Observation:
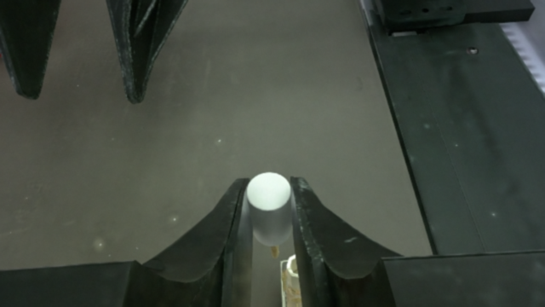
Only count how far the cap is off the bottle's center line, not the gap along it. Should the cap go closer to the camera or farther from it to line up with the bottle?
Closer

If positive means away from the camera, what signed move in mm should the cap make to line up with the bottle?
-4.3 mm

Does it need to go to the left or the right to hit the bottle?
right
